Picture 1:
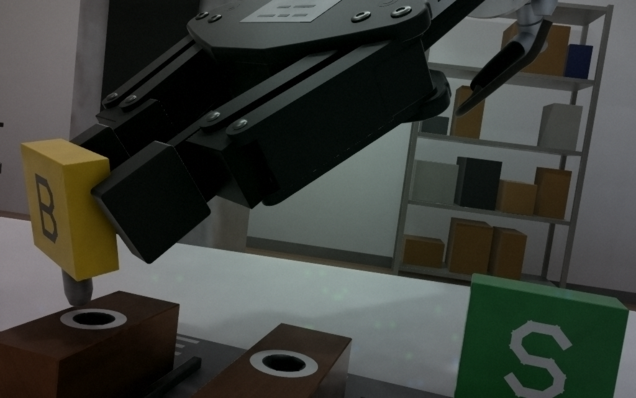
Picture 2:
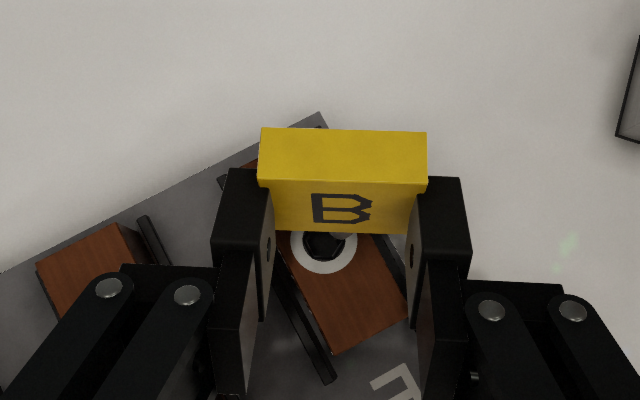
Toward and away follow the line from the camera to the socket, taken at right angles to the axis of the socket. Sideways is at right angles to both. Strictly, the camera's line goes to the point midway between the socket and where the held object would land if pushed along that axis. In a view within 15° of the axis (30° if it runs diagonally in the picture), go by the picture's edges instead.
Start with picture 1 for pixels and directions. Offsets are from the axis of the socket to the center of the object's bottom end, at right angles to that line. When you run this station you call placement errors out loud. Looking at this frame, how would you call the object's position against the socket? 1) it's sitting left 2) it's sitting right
1
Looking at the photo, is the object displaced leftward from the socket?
Yes
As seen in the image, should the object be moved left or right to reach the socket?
Right
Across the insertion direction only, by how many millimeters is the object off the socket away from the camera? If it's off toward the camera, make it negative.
+2 mm
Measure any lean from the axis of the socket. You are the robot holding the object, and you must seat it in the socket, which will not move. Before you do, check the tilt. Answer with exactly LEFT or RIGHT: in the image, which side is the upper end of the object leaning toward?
LEFT
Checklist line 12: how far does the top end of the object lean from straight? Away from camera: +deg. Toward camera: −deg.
-9°
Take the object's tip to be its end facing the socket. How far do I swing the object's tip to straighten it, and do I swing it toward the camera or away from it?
9°, toward the camera
